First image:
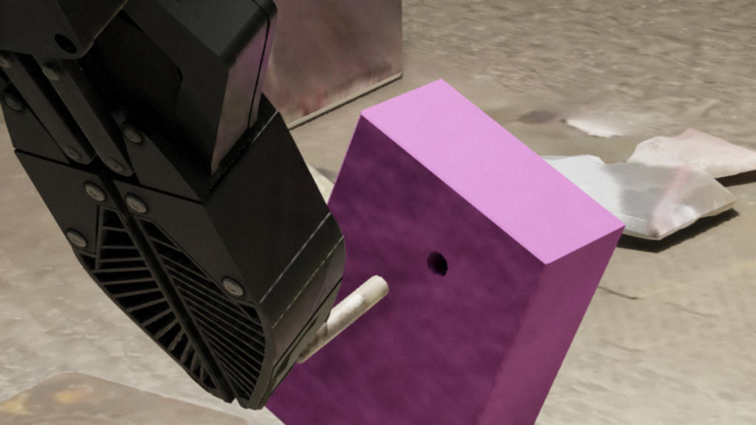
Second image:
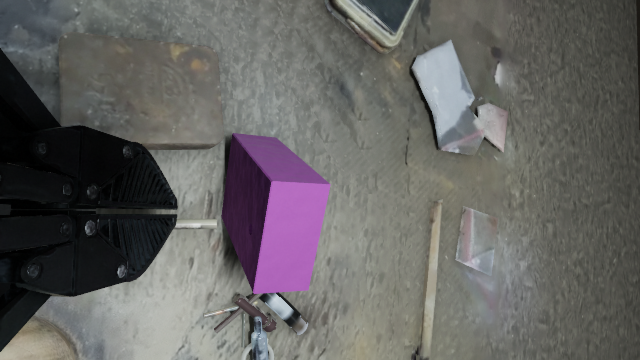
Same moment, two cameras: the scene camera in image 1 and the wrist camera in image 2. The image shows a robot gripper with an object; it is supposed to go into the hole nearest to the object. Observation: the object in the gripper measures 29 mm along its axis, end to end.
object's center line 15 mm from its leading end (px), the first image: (336, 320)
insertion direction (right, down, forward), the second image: [0.90, 0.06, 0.42]
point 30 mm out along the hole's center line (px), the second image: (187, 228)
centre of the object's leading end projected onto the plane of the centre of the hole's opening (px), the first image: (428, 261)
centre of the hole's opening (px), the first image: (437, 264)
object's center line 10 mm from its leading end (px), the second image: (195, 224)
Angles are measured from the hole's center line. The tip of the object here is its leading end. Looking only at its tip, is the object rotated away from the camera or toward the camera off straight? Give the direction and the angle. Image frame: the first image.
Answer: Toward the camera, 5°
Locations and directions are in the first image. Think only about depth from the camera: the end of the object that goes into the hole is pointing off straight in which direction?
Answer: Toward the camera
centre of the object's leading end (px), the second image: (216, 224)
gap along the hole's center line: 16.6 mm
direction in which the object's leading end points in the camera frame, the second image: [0.97, 0.02, 0.24]
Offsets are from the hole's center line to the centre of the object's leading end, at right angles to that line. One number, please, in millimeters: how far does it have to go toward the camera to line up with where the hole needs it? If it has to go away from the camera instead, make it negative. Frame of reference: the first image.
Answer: +2.0 mm
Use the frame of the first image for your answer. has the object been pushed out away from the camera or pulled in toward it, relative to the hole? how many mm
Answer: pushed out away from the camera, 2.0 mm
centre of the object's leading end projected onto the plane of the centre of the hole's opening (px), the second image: (250, 224)
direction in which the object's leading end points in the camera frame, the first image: [0.61, -0.47, 0.63]
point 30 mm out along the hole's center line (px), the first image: (347, 307)
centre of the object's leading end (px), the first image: (379, 285)
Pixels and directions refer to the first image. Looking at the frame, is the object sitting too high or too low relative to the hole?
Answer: Too high
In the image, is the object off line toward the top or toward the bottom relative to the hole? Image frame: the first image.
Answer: Toward the top
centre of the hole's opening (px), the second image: (250, 229)
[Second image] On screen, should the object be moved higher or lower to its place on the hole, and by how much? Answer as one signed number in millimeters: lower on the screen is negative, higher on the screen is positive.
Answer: -2.4 mm
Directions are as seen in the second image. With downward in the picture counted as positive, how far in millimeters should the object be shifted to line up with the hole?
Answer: +2.4 mm
